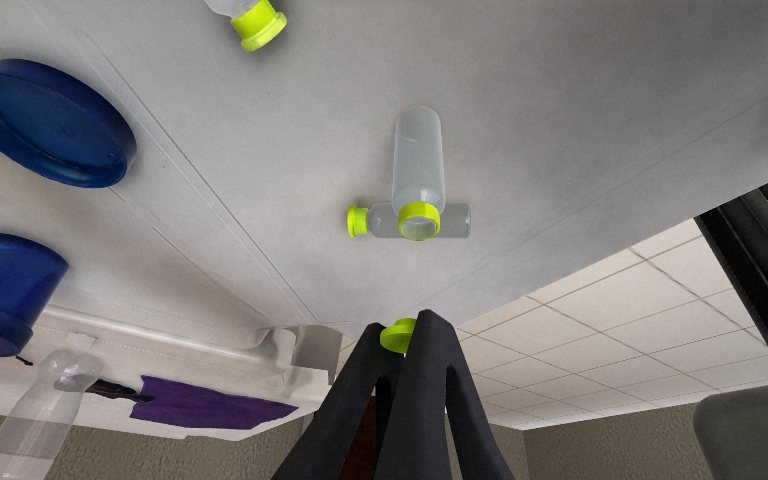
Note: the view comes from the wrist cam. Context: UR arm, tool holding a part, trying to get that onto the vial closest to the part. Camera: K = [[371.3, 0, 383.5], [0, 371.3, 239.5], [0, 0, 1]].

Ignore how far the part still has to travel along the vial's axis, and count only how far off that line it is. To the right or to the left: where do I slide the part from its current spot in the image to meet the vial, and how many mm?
To the right, 2.4 mm
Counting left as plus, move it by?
-2.4 mm
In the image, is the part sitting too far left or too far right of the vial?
Left
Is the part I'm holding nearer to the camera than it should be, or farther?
It's farther than it should be.
